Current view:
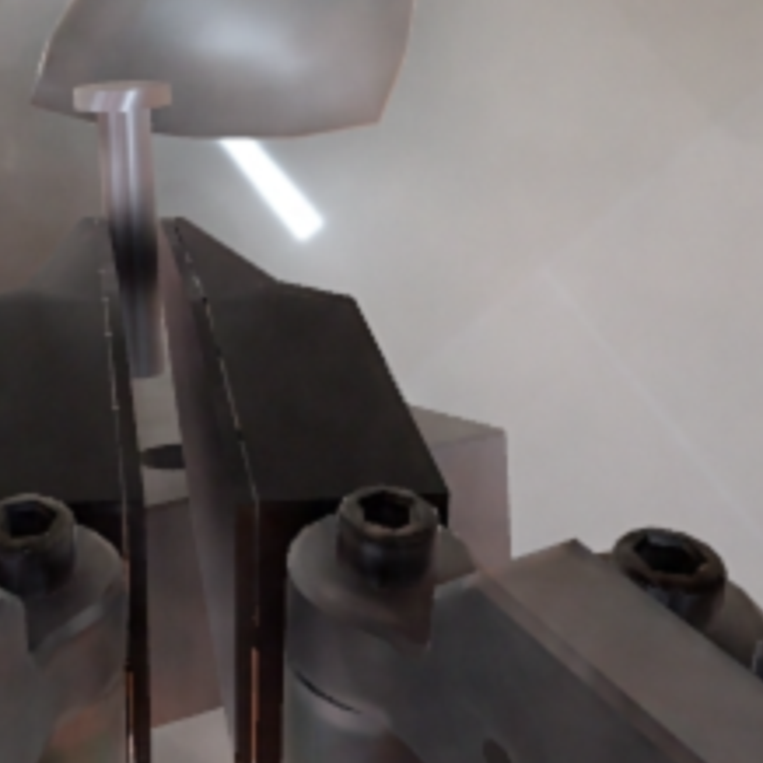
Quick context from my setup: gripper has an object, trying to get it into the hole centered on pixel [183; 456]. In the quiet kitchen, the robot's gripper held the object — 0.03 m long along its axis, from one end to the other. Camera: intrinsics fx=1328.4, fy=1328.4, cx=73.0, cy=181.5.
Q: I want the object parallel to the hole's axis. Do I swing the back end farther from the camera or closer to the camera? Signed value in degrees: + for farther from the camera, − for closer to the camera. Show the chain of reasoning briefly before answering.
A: If it were straight, the object would be seen about 78° from end-on
It's seen about 72° from end-on
Its back end leans 78 - 72 = 6° closer to the camera, so its leading end points farther from the camera
Answer: +6

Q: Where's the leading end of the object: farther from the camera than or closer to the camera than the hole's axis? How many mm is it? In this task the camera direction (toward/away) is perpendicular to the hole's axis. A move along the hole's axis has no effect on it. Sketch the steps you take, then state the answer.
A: Leading end at (139,370), hole at (183,456)
Gap along the axis ≈ 6.7 mm
Pushed straight in, it lands at (143,433)
Its miss has a component of 24.1 px farther from the camera
Scale that way ≈ 2.54 px/mm
Offset = 24.1 / 2.54 = 9.5 mm
Answer: farther, 9.5 mm

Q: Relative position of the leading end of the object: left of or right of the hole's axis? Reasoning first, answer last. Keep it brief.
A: Leading end at (139,370), hole at (183,456)
Gap along the axis ≈ 6.7 mm
Pushed straight in, it lands at (143,433)
Its miss has a component of 38.7 px left
Scale that way ≈ 9.87 px/mm
Offset = 38.7 / 9.87 = 3.9 mm
Answer: left
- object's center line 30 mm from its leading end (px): (121,85)
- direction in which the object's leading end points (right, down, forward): [0.07, 0.98, 0.16]
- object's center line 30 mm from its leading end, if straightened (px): (123,84)
